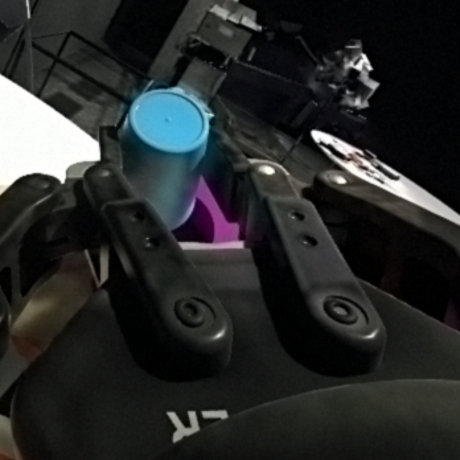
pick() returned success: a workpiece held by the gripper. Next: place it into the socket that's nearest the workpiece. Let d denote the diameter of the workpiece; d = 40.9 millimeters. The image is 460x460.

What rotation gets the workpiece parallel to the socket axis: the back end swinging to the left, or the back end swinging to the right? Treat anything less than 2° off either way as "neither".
Left
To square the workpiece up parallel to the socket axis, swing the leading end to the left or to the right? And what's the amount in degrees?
9° right
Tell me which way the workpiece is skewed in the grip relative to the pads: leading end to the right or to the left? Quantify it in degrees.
1° left
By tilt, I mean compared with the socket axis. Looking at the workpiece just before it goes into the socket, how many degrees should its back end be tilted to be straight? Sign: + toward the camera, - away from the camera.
-2°
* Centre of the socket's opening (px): [170, 225]
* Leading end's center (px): [150, 190]
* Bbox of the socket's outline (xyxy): [129, 188, 214, 268]
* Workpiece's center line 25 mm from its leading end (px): [157, 160]
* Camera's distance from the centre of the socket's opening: 22.7 cm
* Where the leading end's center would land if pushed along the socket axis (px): [153, 225]
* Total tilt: 10°
